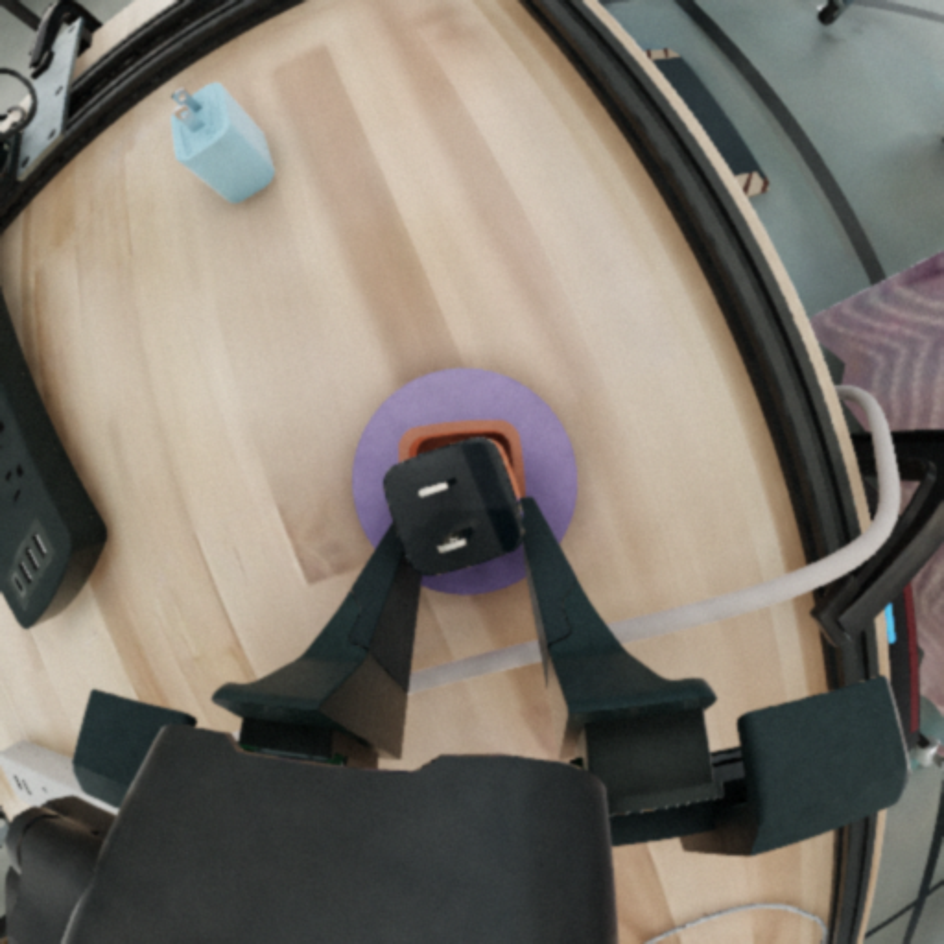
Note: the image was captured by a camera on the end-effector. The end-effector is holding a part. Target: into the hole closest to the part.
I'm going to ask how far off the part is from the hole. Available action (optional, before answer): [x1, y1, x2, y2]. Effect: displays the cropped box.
[330, 360, 550, 580]
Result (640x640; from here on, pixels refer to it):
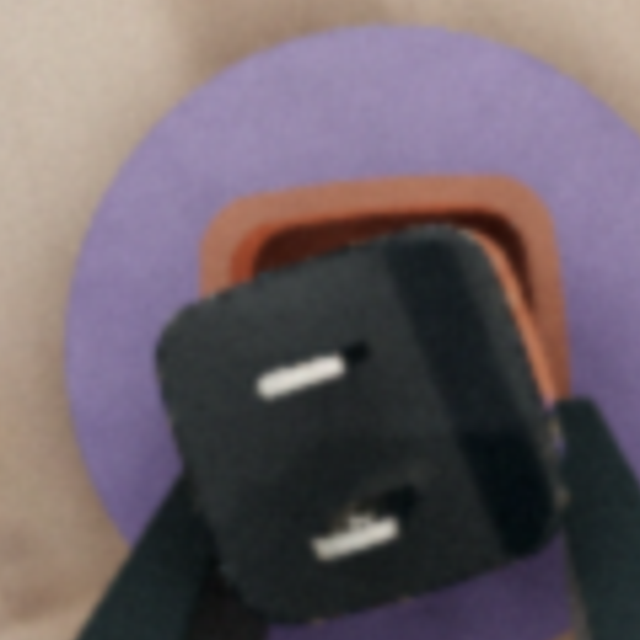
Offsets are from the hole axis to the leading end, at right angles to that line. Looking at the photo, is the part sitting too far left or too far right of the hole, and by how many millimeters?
Too far right, 3 mm
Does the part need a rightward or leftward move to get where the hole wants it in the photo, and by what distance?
Leftward, 3 mm
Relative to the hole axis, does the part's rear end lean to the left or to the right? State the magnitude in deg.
0 degrees
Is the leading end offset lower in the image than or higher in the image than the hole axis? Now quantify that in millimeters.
lower, 3 mm
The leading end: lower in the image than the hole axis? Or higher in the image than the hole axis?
lower
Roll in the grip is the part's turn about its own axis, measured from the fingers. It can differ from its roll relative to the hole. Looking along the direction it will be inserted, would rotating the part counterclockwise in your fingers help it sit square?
No
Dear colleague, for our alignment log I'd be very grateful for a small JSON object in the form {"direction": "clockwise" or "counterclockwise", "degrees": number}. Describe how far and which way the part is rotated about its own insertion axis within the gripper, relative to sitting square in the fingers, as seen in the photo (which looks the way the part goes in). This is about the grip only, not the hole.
{"direction": "counterclockwise", "degrees": 13}
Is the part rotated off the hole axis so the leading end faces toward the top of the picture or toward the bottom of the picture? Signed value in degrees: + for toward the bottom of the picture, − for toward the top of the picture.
-1
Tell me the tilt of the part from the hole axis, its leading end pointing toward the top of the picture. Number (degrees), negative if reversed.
1
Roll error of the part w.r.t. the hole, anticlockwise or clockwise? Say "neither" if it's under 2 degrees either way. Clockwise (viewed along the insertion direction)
anticlockwise
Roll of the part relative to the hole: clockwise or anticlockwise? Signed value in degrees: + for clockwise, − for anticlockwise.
-14
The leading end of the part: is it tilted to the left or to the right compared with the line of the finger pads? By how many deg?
left, 1 degree
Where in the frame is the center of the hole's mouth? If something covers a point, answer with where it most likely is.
(383, 357)
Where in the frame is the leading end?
(405, 388)
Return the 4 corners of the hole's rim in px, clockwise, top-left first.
(222, 220), (526, 196), (547, 495), (245, 512)
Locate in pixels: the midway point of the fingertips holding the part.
(408, 443)
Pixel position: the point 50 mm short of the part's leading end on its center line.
(335, 451)
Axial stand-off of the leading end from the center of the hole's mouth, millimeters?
Hard to tell from nearly end-on: roughly 0 to 14 mm. A look from the side would help.
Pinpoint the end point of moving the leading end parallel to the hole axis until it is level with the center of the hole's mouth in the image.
(408, 386)
